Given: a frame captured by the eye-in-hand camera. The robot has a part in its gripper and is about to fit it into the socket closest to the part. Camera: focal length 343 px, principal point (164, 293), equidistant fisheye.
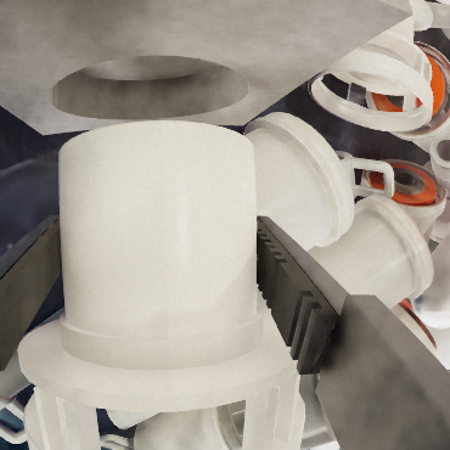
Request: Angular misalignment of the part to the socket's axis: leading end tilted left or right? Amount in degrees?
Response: Right, 1.2 degrees

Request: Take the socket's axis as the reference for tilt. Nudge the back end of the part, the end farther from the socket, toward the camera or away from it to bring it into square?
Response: Away from it

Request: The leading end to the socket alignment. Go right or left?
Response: Left

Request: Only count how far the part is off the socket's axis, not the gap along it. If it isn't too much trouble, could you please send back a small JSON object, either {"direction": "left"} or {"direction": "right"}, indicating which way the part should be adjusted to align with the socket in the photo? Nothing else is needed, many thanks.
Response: {"direction": "left"}

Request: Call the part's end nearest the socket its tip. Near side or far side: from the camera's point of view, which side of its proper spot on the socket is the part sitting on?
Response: Near side

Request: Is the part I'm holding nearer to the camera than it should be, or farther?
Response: It's nearer than it should be.
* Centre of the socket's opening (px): (149, 95)
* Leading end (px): (156, 150)
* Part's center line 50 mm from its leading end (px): (161, 331)
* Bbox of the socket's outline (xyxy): [48, 55, 249, 119]
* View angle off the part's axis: 75.8 degrees
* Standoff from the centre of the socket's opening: 18.0 mm
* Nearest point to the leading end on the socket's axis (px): (152, 153)
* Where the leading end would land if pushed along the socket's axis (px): (153, 89)
